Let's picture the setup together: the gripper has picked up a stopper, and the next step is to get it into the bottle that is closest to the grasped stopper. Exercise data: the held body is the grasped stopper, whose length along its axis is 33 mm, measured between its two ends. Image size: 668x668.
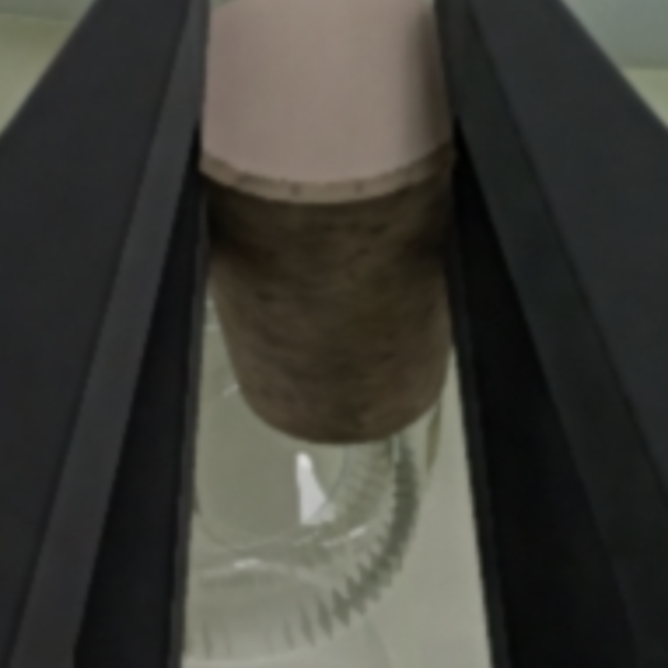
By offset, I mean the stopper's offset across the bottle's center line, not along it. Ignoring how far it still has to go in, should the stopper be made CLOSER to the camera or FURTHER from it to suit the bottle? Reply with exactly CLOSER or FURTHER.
CLOSER
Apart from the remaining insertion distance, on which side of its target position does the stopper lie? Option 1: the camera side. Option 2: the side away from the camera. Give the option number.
2
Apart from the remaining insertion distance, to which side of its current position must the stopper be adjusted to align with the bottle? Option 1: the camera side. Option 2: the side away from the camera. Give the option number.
1
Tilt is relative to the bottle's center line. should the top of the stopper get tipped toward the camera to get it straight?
yes
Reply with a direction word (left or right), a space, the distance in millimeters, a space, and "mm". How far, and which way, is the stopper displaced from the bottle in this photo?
right 10.4 mm
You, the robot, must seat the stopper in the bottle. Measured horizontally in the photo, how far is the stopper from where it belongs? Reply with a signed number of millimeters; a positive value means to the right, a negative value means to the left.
+10.4 mm
